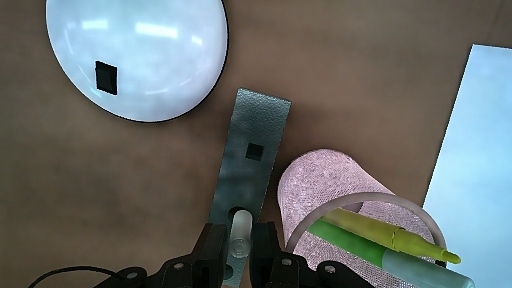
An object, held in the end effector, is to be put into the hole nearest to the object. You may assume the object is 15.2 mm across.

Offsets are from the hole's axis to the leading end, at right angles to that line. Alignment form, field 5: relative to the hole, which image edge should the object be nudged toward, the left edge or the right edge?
Left edge

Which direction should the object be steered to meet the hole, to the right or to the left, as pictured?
It should be steered to the left.
